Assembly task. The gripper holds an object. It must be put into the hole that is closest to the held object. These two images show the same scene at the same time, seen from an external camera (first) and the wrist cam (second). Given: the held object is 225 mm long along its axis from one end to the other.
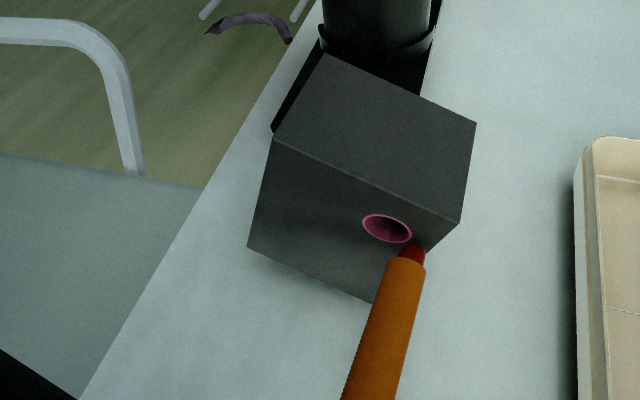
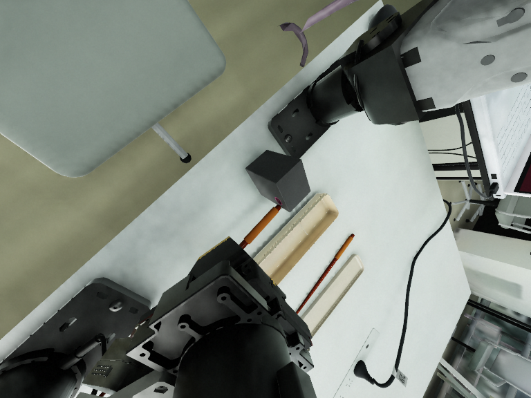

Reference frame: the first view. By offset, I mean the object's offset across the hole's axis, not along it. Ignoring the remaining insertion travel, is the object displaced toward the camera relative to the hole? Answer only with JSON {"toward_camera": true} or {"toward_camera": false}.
{"toward_camera": false}
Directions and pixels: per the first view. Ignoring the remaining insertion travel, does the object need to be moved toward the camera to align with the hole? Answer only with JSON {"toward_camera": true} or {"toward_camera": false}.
{"toward_camera": true}
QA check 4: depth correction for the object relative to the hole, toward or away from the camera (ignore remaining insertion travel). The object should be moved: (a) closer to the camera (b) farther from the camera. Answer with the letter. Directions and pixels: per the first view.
a
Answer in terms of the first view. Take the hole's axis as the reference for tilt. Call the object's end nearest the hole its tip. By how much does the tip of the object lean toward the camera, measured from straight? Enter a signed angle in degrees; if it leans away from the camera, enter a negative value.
-8°
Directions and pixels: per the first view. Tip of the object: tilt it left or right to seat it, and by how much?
Left by 3°
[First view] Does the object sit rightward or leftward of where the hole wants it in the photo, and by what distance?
Rightward, 8.3 mm
